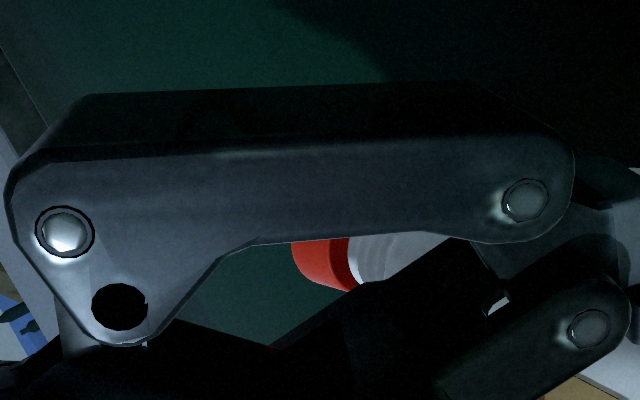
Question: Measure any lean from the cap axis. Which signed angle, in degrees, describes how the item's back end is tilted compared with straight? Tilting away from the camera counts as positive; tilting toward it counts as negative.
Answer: -4°
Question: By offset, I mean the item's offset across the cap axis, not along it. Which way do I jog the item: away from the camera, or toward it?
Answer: away
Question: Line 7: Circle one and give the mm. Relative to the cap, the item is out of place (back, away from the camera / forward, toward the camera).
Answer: Forward, toward the camera, 9.3 mm
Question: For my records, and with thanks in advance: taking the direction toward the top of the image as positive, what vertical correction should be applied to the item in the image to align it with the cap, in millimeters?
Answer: -1.2 mm
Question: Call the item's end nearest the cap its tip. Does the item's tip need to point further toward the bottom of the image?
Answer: Yes
